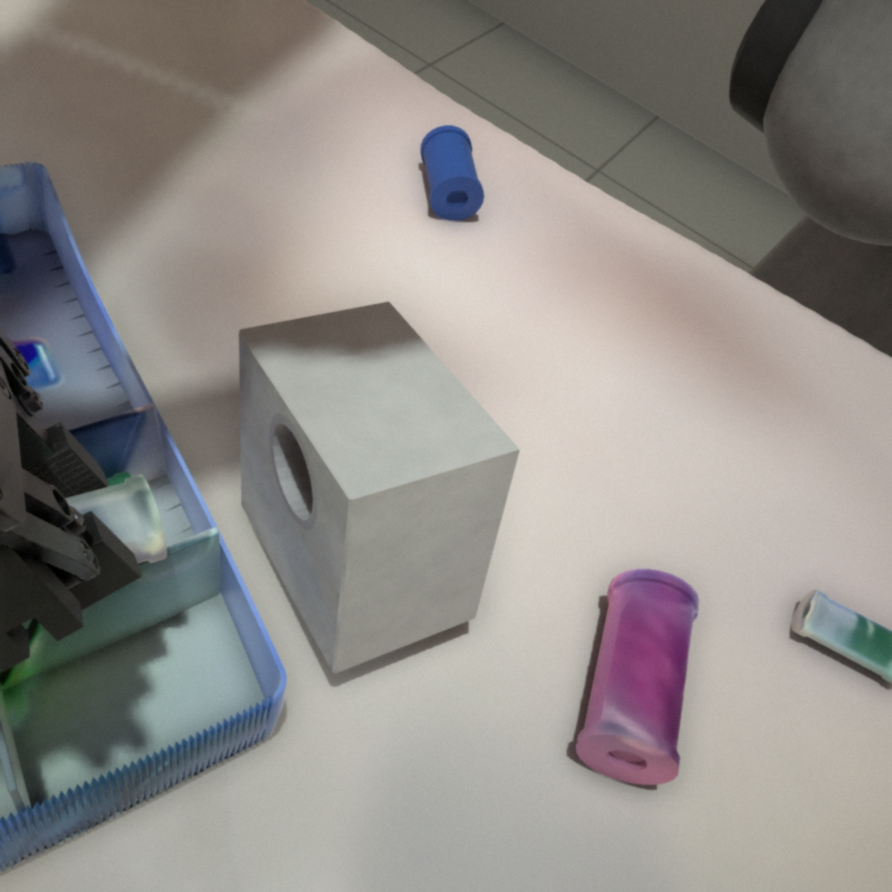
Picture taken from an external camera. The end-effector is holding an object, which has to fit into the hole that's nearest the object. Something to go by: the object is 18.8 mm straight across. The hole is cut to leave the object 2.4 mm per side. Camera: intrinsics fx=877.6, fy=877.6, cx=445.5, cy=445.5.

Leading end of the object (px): (152, 516)
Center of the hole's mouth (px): (292, 472)
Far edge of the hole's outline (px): (278, 476)
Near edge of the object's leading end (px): (159, 514)
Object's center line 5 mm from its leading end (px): (129, 523)
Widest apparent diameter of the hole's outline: 100 px
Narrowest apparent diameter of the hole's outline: 31 px
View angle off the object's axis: 82.0 deg
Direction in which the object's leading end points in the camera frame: [0.85, -0.25, 0.45]
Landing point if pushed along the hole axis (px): (298, 476)
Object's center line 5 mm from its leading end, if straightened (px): (129, 523)
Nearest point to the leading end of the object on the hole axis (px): (148, 511)
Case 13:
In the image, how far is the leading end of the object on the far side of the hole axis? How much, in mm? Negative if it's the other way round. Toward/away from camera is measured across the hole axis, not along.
-3.6
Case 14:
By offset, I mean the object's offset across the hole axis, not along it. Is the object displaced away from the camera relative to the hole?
No
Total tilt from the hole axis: 0.8 deg
